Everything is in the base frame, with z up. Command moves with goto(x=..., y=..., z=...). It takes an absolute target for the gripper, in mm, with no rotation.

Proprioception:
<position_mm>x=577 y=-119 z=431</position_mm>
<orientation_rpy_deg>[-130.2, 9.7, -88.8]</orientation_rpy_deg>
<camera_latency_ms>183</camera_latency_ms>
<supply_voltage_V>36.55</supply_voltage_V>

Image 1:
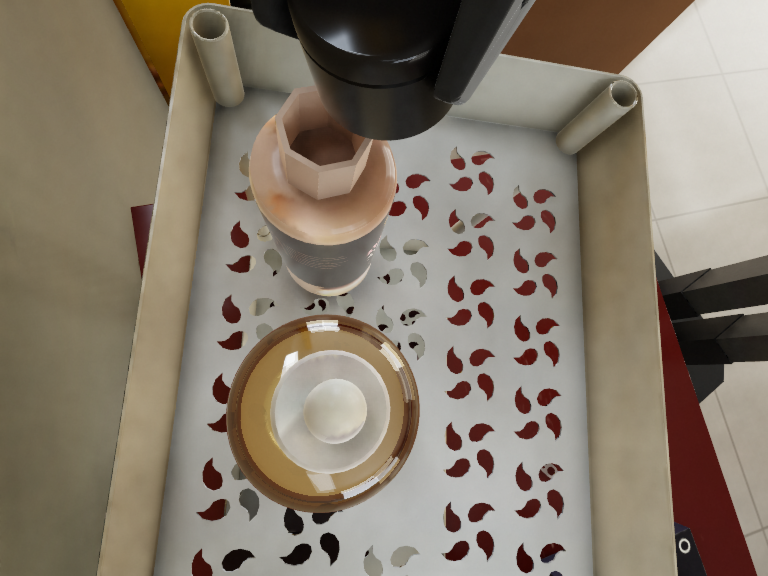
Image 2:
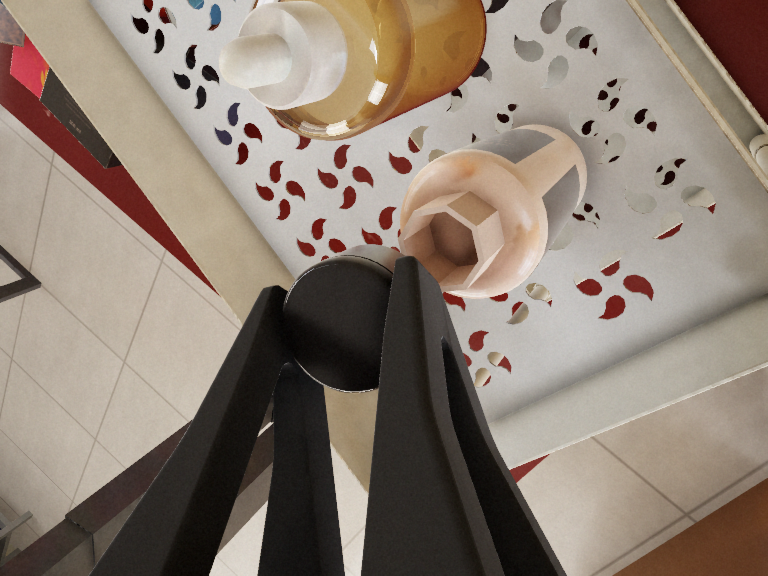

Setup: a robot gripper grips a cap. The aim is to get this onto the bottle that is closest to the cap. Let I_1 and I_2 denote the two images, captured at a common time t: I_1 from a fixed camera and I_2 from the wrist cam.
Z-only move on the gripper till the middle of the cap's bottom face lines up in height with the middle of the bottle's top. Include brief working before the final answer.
Now at x=577 y=-119 z=431
Move by x=0 y=0 z=-19
x: 577 + 0 = 577
y: -119 + 0 = -119
z: 431 - 19 = 412
Final answer: goto(x=577, y=-119, z=412)

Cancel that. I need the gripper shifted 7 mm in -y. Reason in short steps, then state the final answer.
Now at x=577 y=-119 z=431
Move by x=0 y=-7 z=0
x: 577 + 0 = 577
y: -119 - 7 = -126
z: 431 + 0 = 431
Final answer: goto(x=577, y=-126, z=431)
